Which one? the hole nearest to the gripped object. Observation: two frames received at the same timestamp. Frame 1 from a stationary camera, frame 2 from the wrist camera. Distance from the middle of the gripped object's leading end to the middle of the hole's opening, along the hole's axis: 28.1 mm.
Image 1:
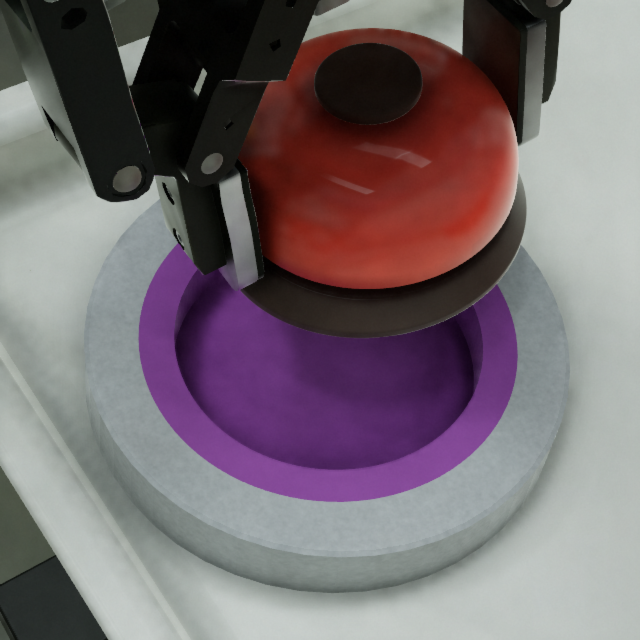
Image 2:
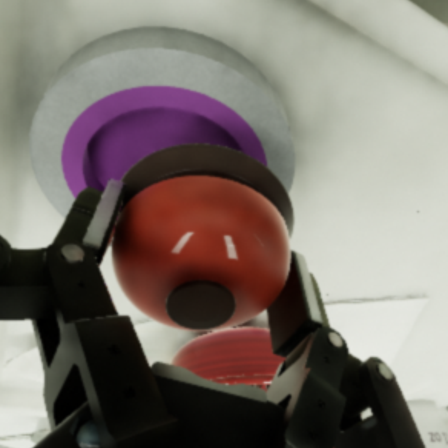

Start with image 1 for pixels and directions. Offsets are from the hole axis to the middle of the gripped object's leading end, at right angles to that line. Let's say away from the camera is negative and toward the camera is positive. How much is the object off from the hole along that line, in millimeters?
-15.5 mm
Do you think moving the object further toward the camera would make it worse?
No
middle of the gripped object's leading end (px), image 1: (368, 215)
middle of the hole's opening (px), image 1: (329, 337)
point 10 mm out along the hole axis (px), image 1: (334, 312)
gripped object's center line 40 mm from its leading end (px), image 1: (365, 93)
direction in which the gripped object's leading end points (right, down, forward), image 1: [0.04, 0.59, 0.81]
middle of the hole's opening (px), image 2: (167, 181)
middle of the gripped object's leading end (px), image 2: (203, 222)
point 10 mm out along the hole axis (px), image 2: (166, 196)
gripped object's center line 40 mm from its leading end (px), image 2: (197, 300)
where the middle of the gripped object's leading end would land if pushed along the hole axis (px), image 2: (202, 176)
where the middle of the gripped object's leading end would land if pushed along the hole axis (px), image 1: (354, 288)
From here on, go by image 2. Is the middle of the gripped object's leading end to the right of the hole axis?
yes
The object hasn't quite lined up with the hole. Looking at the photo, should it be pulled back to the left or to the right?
It should be pulled back to the left.
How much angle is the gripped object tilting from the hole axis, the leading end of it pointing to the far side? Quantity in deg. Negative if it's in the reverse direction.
+7
